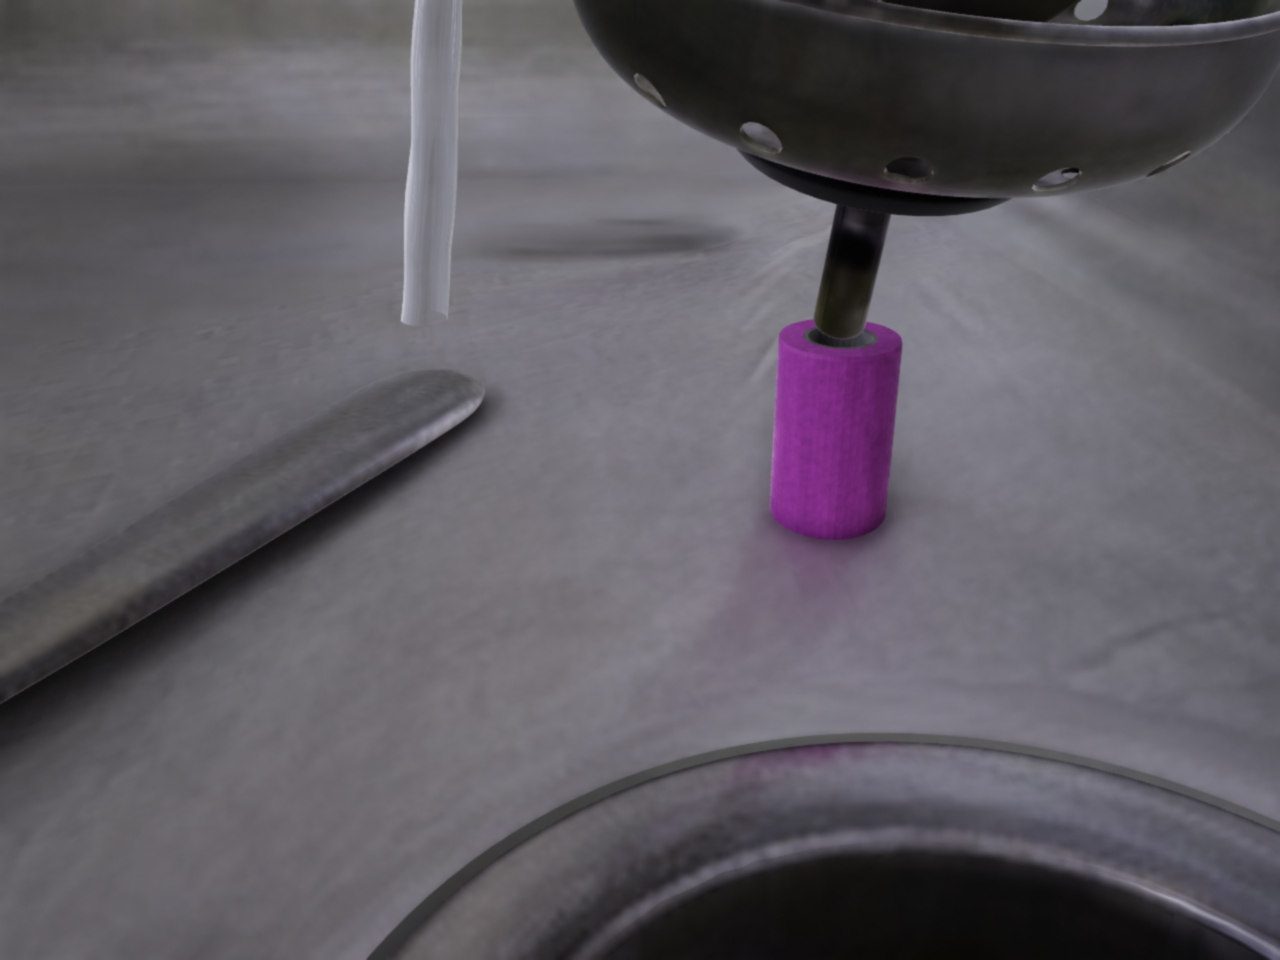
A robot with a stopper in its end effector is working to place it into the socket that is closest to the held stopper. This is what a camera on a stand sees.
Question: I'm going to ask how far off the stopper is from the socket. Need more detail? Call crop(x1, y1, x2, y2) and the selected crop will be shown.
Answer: crop(640, 80, 1000, 440)
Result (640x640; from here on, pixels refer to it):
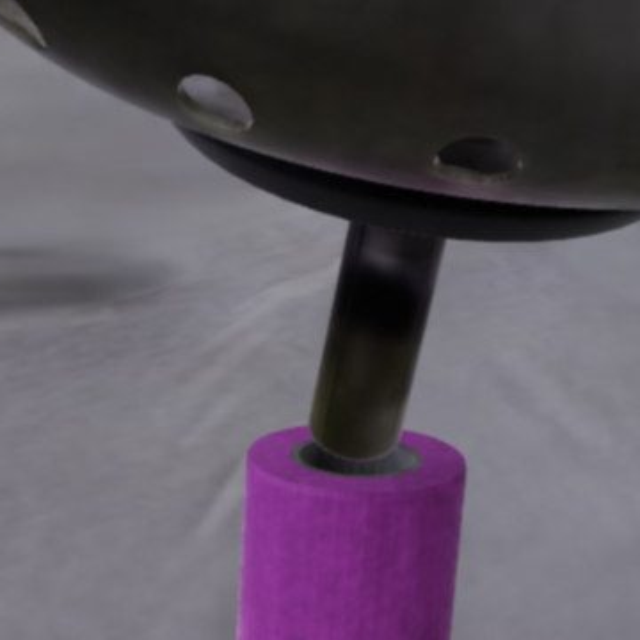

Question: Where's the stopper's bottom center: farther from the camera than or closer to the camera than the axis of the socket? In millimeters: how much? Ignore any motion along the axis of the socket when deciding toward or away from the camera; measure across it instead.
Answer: closer, 9 mm

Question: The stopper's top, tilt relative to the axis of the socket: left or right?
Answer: right

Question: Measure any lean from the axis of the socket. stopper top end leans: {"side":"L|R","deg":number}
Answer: {"side":"R","deg":7}

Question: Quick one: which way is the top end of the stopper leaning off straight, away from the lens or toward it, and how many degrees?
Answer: Toward the lens, 12°

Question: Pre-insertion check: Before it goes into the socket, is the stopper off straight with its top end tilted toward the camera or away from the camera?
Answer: Its top end is tilted 12° toward the camera.

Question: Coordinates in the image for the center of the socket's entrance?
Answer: [356, 456]

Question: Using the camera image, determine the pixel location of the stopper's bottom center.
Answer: [351, 443]

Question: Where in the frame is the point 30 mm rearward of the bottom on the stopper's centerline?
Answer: [437, 48]

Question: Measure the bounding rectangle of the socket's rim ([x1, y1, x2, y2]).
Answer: [299, 438, 413, 475]

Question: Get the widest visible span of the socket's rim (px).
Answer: 115 px

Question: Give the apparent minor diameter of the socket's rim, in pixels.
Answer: 36 px

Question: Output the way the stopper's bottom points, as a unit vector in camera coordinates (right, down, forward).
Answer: [-0.09, 0.78, 0.62]

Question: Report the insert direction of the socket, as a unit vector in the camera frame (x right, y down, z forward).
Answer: [0.00, 0.90, 0.43]

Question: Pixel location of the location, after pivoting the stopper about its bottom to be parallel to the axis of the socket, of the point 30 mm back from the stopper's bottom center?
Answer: [382, 19]

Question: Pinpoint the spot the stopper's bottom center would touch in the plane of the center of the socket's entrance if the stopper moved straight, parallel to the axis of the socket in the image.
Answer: [347, 496]
